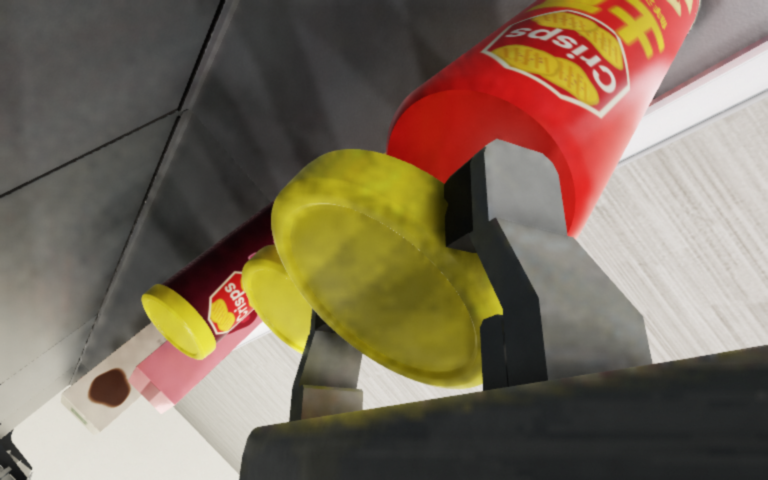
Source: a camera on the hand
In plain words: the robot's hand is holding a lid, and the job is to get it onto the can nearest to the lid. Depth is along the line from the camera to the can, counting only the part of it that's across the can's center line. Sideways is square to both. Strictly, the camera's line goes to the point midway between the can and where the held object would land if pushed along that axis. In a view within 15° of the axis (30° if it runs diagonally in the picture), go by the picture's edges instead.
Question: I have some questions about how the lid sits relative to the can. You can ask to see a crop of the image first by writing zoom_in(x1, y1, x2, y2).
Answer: zoom_in(160, 0, 620, 460)
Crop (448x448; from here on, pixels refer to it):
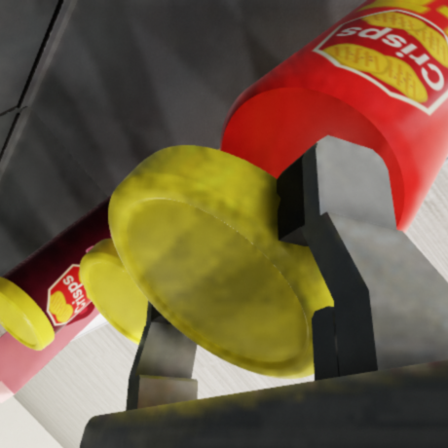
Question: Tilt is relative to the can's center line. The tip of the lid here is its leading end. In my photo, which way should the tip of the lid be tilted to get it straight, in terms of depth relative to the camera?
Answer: Away from the camera
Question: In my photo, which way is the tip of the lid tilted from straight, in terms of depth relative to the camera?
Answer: Toward the camera
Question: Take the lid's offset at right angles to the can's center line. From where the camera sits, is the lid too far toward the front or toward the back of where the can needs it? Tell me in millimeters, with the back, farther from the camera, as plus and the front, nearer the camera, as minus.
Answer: +7.3 mm
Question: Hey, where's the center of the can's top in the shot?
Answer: (303, 183)
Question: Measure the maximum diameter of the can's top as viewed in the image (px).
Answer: 204 px
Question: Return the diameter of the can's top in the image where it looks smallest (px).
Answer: 159 px
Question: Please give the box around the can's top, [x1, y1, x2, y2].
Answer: [220, 84, 408, 264]
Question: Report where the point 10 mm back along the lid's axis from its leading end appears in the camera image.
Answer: (213, 282)
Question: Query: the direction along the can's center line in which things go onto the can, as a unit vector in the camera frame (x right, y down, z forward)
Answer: [0.55, -0.56, 0.62]
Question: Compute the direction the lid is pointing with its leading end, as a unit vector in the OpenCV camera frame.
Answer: [0.56, -0.61, 0.55]
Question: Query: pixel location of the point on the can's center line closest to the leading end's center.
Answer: (247, 247)
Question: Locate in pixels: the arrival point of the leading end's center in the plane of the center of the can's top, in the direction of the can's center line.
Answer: (289, 194)
